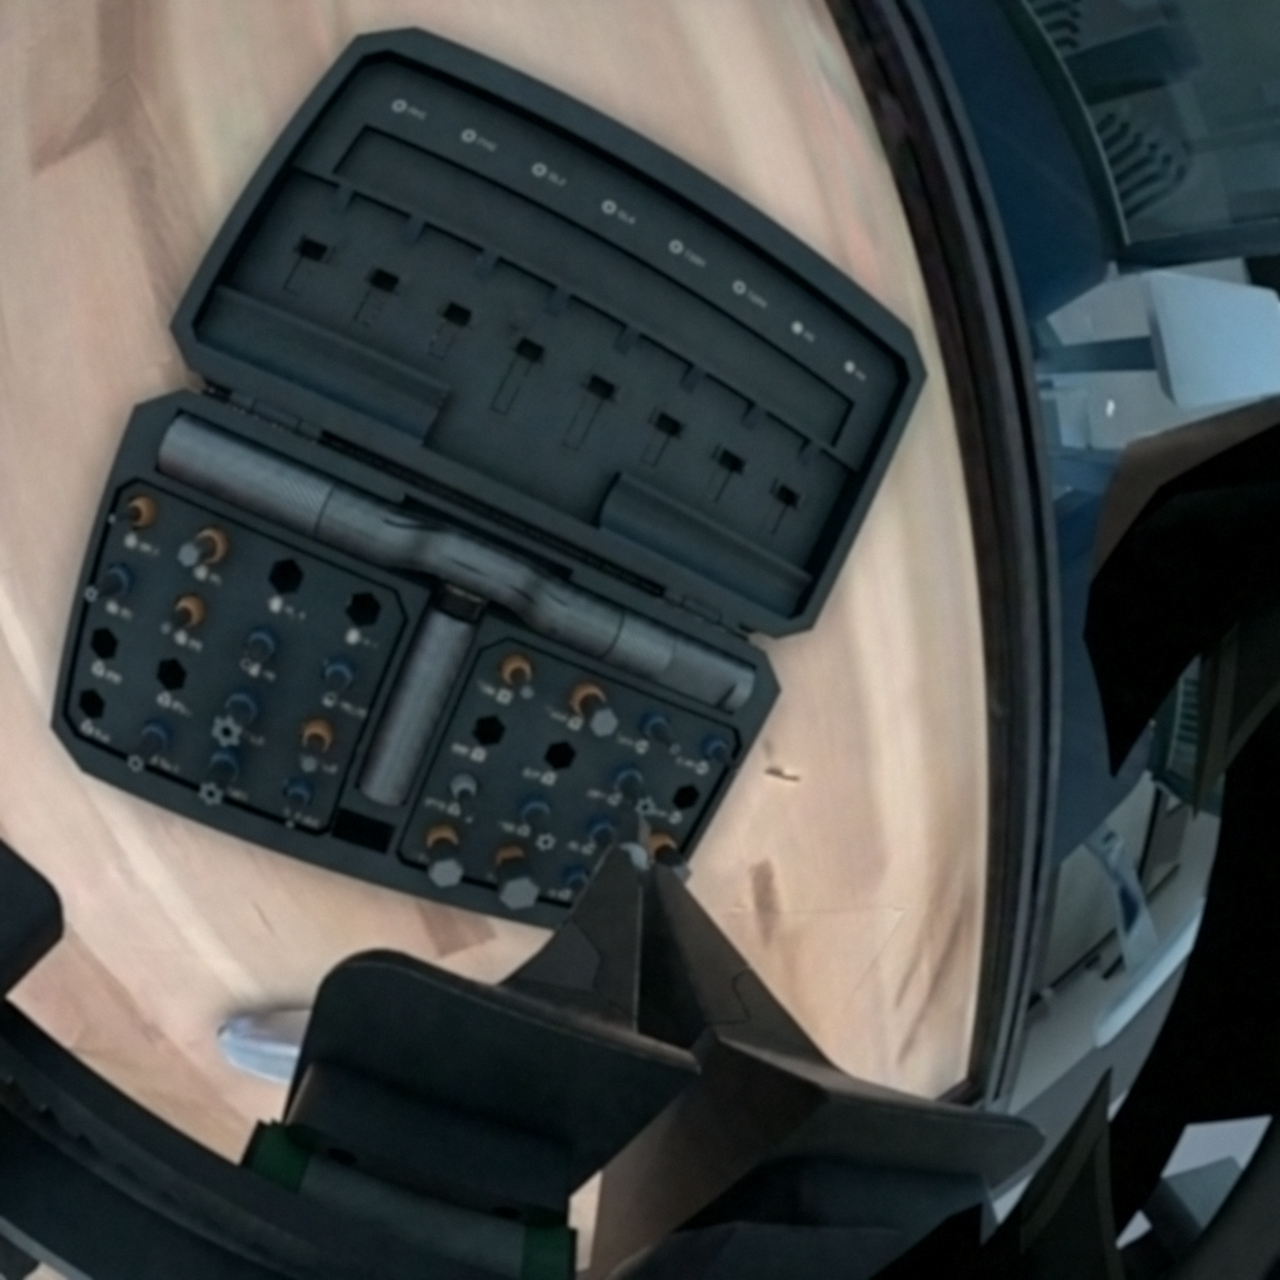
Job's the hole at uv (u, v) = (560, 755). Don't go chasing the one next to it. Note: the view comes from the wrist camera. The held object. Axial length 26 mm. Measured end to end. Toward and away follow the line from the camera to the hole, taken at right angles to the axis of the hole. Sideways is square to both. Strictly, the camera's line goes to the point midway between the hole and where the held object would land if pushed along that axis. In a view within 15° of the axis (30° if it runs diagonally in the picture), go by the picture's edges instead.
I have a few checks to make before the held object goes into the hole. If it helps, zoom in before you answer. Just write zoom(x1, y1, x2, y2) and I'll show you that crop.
zoom(500, 690, 670, 860)
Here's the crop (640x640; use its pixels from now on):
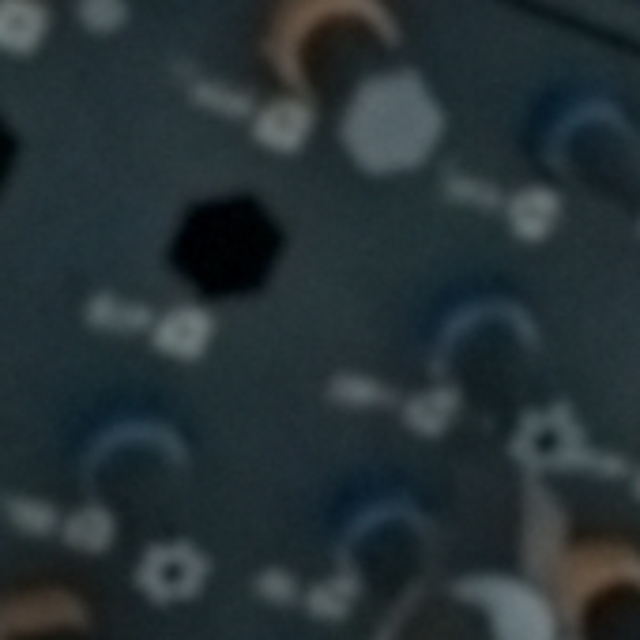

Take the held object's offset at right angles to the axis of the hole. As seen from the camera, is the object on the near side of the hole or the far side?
far

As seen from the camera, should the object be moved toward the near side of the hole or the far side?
near
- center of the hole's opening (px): x=226, y=248

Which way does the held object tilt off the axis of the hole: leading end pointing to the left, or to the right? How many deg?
19° right

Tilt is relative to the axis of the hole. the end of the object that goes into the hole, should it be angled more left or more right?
left
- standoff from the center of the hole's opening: 29.1 mm
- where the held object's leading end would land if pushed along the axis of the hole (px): x=353, y=276
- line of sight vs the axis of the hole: 28°
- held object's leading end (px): x=494, y=509
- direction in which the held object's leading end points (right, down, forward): [0.01, -0.36, 0.93]

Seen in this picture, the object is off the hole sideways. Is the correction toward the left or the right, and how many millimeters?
Toward the left, 6.1 mm

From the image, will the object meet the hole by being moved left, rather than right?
Yes
